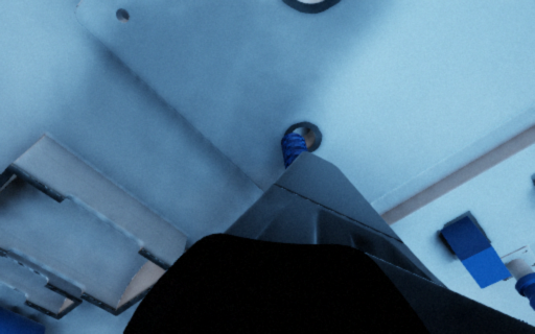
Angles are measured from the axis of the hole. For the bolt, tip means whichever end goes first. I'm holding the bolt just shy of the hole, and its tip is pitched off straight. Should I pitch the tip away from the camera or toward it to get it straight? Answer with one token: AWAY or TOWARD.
AWAY
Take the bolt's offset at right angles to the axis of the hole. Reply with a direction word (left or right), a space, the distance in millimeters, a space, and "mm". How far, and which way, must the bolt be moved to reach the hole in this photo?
right 3 mm
